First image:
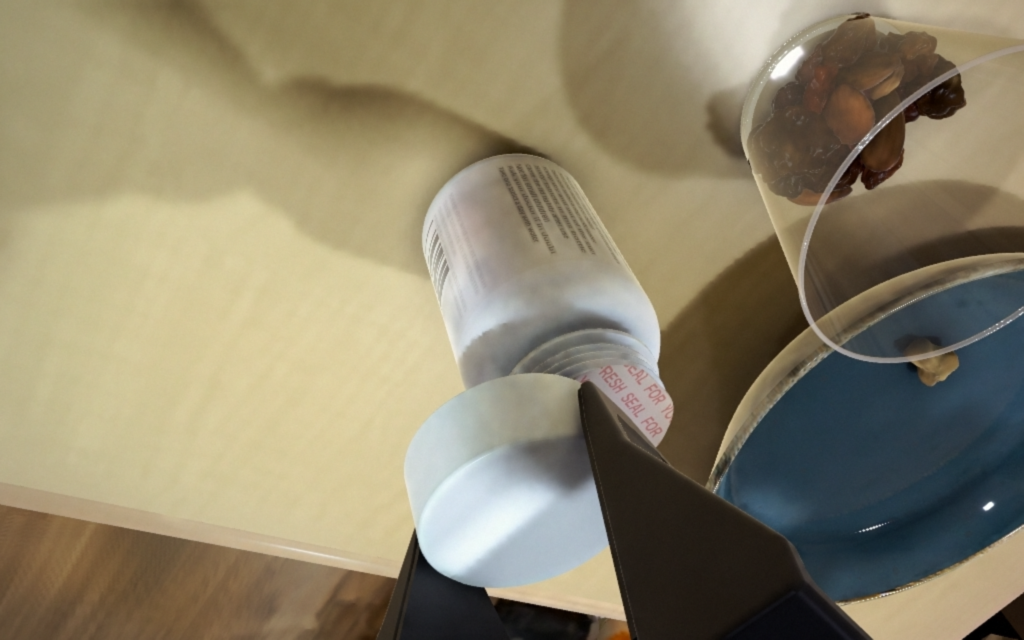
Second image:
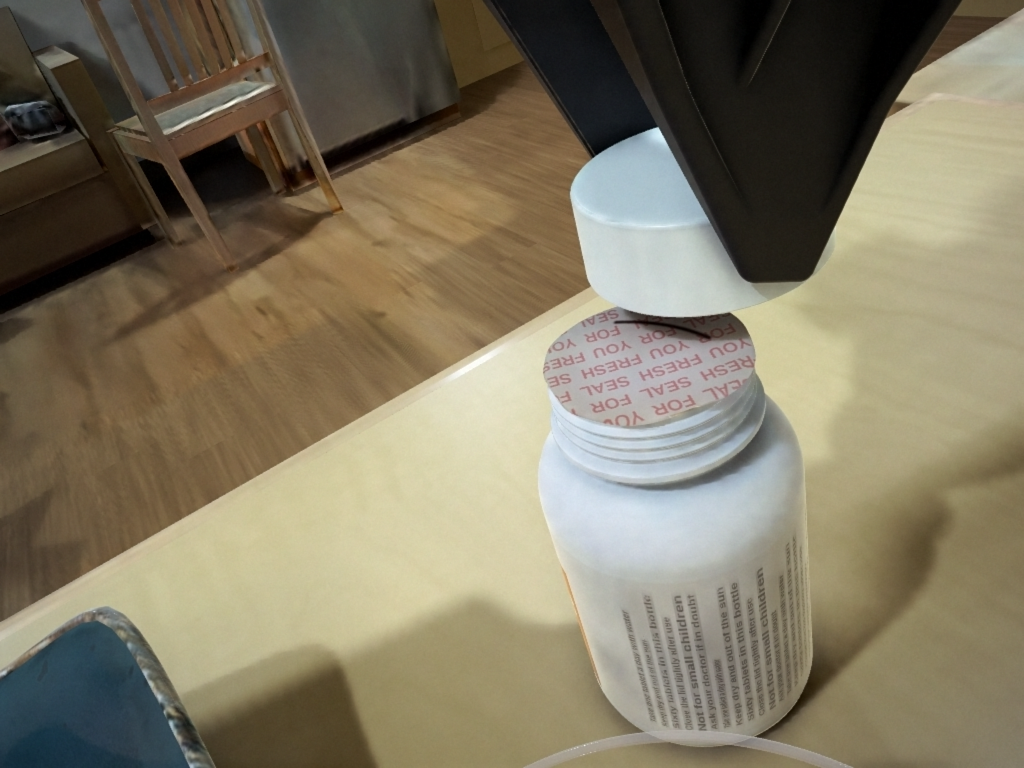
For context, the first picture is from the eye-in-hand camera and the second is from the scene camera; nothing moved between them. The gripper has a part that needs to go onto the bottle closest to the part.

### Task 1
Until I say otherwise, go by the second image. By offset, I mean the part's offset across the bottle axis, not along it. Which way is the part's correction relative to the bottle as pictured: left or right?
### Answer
Left
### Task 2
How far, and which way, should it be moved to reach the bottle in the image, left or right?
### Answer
13.5 mm left
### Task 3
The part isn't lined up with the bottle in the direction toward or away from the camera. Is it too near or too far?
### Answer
Too far
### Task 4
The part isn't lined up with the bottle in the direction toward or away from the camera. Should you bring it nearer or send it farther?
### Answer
Nearer
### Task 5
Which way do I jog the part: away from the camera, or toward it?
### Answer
toward
